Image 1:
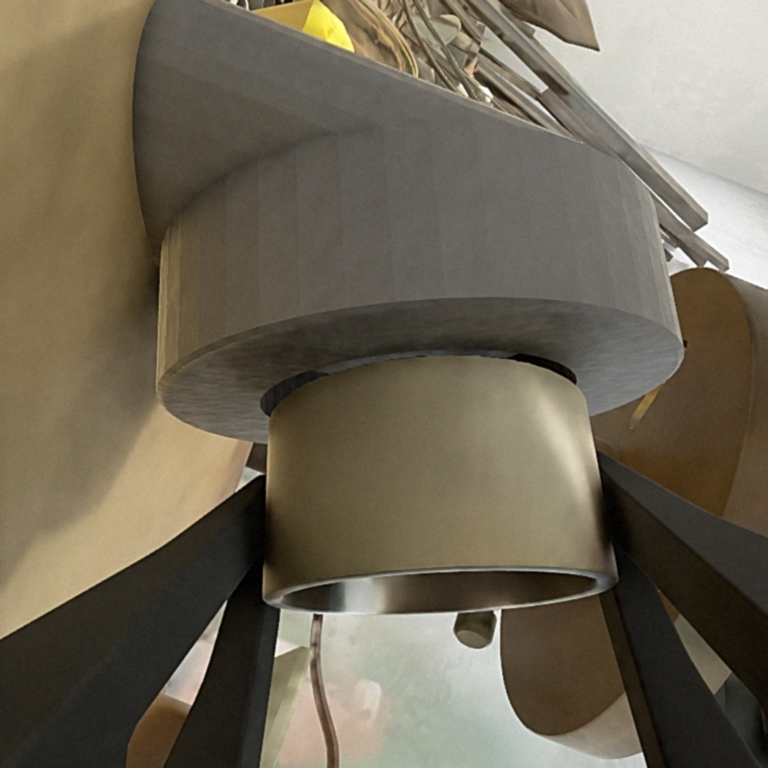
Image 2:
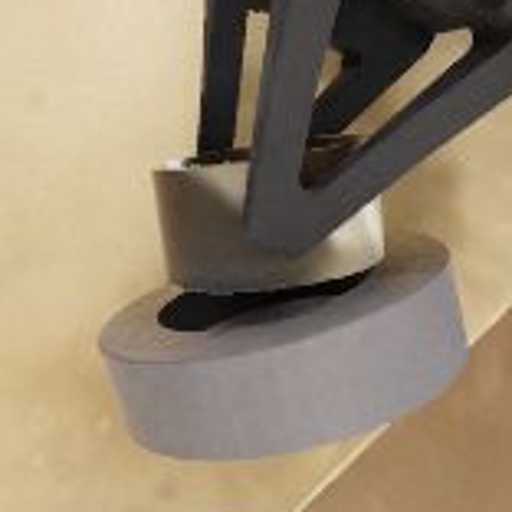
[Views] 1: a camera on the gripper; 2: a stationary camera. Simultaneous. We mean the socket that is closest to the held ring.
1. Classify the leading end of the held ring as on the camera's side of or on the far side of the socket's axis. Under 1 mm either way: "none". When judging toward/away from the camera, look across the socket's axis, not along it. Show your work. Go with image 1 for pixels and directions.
Image 1: leading end at (426, 425), socket at (417, 401)
Image 2: leading end at (271, 265), socket at (262, 288)
Let g be the gap along the axis, d the offset away from image 1's camera, and s the offset to the right in image 1
s ≈ 1.3 mm
In image 1 it looks 4.3 mm out along the axis: 0.97 g + 0.25 d = 4.3
In image 2 it looks 3.8 mm across the axis (right is positive): -0.98 d + 0.19 s = 3.8
Solving: g = 5.4 mm, d = -3.6 mm
Answer: Camera's side
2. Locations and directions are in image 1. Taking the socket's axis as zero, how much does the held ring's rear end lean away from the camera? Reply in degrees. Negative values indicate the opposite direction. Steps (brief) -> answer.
If it were straight, the held ring would be seen about 78° from end-on
It's seen about 69° from end-on
Its rear end leans 78 - 69 = 9° towards the camera, so its leading end points away from the camera
Answer: -9
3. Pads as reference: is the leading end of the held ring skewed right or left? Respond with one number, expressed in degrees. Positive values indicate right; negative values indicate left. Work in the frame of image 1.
0
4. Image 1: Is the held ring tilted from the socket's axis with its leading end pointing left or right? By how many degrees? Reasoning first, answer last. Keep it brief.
Leading end at (426, 425)
20 mm back along its center line: (434, 537)
If it were straight, that would be at (435, 539)
The difference has a component of 1.3 px left
At about 5.95 px/mm, that's 1.3 / 5.95 = 0.2 mm
Its rear end leans asin(0.2 / 20) = 1° that way, so its leading end points right
Answer: 1° right
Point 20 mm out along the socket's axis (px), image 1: (425, 509)
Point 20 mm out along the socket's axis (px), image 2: (243, 215)
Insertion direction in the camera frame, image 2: [0.30, 0.91, 0.28]
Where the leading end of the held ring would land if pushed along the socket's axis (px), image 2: (276, 285)
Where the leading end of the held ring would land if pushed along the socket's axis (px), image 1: (423, 396)
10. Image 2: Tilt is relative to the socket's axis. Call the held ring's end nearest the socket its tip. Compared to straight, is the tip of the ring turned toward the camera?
Yes
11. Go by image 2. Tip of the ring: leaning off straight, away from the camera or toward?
Toward
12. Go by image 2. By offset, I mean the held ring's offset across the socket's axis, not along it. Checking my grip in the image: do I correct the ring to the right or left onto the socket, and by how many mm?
Left, 3.8 mm
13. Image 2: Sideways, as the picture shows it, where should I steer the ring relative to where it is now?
Further left
